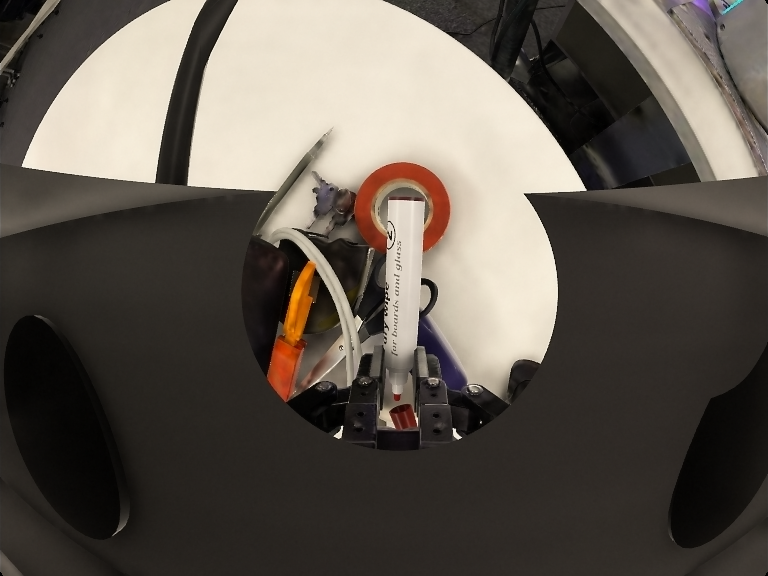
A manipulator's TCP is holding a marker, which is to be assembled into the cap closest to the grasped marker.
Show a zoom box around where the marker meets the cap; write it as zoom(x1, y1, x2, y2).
zoom(340, 320, 440, 420)
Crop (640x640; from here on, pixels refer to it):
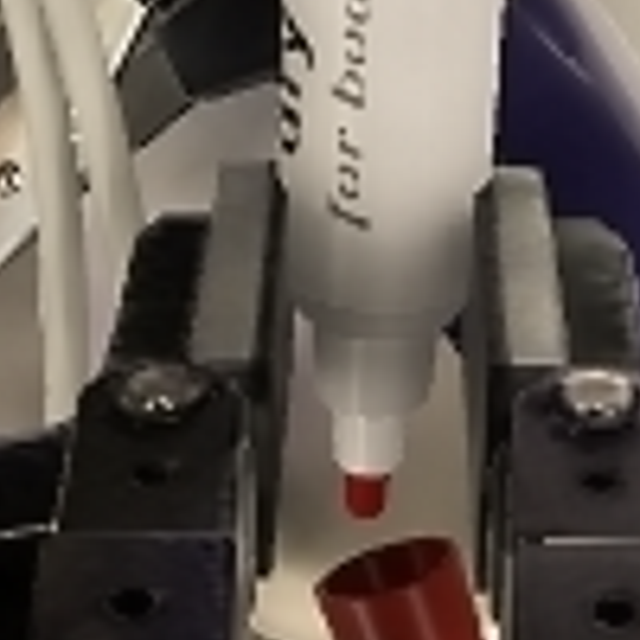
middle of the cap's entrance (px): [385, 567]
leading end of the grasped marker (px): [364, 514]
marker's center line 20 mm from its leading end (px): [375, 333]
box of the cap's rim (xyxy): [324, 539, 447, 595]
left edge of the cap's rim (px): [324, 587]
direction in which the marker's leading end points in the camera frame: [-0.03, 0.97, 0.23]
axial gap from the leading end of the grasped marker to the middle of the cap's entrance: 6.5 mm
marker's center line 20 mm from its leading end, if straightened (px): [299, 323]
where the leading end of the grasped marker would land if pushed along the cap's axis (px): [385, 573]

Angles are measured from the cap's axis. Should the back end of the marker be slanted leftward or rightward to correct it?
It should be slanted leftward.

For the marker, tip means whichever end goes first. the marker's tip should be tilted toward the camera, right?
yes

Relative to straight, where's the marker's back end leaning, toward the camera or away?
It's leaning toward the camera.

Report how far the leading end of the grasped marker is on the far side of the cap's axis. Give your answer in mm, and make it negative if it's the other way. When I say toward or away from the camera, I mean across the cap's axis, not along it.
-1.9
